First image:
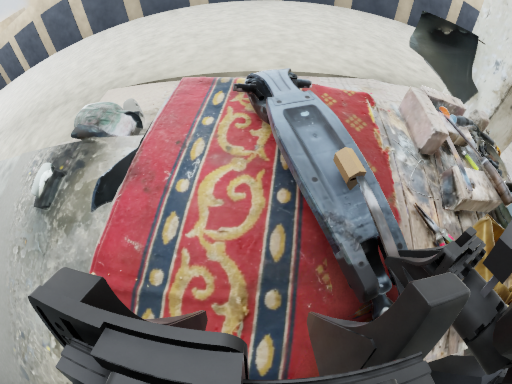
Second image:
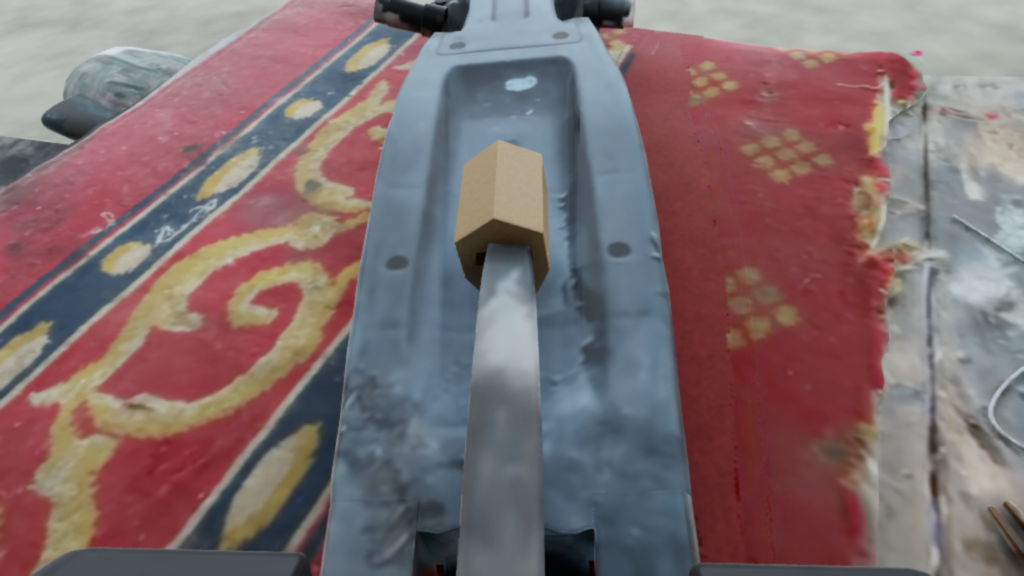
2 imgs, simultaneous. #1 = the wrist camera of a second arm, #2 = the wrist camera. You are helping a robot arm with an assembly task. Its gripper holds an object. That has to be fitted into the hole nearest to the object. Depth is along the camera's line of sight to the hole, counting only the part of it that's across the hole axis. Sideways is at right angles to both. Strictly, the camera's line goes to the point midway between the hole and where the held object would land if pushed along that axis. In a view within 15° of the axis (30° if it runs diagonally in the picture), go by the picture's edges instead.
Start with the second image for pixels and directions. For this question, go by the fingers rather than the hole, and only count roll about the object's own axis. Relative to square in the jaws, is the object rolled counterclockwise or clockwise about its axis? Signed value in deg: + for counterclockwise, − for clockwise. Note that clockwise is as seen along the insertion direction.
-5
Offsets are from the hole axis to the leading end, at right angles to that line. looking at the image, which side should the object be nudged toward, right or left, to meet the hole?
left
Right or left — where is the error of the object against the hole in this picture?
Right
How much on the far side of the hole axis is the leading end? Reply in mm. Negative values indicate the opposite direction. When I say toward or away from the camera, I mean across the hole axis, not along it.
-5.6
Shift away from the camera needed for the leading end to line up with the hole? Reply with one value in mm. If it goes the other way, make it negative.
5.6
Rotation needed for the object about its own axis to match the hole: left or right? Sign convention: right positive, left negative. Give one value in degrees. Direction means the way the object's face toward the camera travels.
-16
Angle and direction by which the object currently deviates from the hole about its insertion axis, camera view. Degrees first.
16° clockwise
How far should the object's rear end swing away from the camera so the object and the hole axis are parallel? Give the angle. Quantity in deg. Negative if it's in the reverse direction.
-5
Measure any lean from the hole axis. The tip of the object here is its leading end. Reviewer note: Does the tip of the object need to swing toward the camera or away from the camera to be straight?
The tip needs to swing 5° away from the camera.
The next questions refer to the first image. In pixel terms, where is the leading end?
(359, 176)
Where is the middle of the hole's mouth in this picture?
(356, 178)
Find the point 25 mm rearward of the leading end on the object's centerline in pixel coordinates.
(366, 190)
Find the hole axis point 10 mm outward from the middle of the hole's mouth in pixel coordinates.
(359, 183)
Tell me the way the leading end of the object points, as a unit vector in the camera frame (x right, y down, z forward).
[-0.26, -0.87, 0.41]
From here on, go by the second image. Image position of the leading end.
(508, 246)
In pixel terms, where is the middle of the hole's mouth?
(502, 256)
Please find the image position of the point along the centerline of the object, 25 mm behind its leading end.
(507, 303)
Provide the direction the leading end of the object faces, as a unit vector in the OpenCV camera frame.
[0.02, -0.78, 0.62]
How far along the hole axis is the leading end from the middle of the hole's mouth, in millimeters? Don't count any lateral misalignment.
0.6 mm
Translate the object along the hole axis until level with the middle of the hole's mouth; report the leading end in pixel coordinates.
(509, 245)
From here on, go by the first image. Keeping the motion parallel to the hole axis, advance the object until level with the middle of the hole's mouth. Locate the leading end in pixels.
(359, 175)
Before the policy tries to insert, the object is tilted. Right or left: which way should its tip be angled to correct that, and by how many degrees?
Left, 3 degrees
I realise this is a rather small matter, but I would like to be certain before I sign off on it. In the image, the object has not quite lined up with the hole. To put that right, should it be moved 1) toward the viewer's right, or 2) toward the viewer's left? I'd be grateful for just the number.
2
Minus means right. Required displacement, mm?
5.3 mm
